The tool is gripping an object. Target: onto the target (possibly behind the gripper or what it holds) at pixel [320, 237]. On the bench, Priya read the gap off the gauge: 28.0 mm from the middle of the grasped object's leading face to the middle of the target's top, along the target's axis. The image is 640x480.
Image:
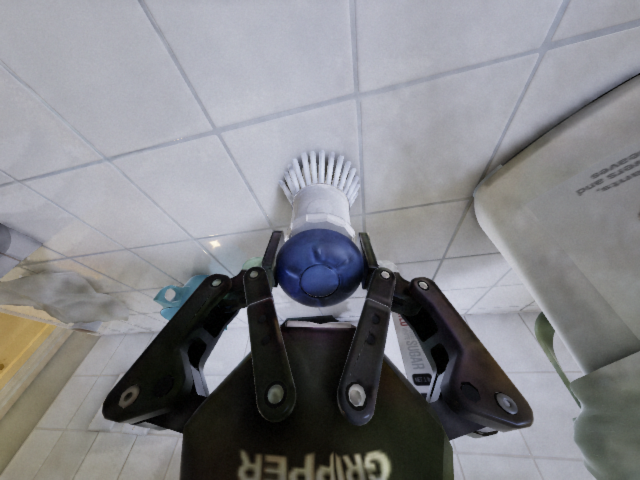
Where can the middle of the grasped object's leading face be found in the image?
(319, 269)
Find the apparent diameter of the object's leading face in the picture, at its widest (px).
88 px
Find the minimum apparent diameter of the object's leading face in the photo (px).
75 px
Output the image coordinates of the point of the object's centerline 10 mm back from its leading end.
(319, 278)
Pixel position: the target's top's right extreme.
(354, 238)
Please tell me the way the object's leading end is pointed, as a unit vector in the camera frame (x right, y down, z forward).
[0.00, -0.41, 0.91]
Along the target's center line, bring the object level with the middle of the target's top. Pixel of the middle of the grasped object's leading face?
(320, 238)
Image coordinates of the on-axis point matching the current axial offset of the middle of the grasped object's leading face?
(319, 269)
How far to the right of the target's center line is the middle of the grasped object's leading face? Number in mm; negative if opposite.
-0.2
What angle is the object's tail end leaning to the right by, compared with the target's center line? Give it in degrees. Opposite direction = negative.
0
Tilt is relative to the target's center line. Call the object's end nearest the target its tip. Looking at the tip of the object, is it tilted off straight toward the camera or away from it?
Away
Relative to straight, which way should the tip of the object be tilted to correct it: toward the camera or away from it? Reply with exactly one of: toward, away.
toward
